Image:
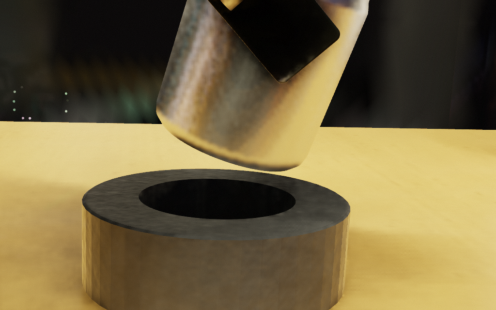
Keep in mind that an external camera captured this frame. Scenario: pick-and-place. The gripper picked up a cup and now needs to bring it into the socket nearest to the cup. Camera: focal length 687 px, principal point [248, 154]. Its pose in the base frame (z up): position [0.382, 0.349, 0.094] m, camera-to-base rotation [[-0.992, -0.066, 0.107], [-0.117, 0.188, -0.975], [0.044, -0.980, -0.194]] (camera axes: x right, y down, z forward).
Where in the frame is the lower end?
[227, 141]
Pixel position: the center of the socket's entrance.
[217, 196]
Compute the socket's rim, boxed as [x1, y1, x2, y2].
[138, 178, 295, 219]
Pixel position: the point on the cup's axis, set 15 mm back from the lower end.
[242, 100]
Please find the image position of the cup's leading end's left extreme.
[158, 118]
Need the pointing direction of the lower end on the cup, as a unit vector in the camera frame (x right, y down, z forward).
[-0.34, 0.89, 0.29]
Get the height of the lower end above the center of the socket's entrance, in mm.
22.4
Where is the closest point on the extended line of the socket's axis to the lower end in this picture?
[219, 135]
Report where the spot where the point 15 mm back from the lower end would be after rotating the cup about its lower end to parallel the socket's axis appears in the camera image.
[229, 96]
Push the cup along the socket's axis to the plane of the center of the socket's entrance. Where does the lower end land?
[225, 205]
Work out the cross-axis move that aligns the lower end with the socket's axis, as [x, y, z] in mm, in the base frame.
[4.4, -10.8, 0.0]
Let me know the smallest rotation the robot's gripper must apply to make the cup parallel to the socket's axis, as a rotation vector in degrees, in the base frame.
[5, 18, 0]
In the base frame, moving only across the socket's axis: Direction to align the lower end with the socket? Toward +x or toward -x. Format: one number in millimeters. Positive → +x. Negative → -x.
4.4
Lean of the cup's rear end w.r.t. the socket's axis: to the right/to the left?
Right
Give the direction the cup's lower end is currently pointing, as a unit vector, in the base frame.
[0.31, -0.08, -0.95]
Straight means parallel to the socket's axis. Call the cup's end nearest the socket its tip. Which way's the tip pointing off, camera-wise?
Away from the camera.
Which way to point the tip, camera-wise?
Toward the camera.
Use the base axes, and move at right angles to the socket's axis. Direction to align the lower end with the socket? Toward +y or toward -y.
-y
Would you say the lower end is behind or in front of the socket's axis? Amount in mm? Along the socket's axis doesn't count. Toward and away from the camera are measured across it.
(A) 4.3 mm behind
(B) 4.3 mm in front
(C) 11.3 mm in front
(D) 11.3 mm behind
C
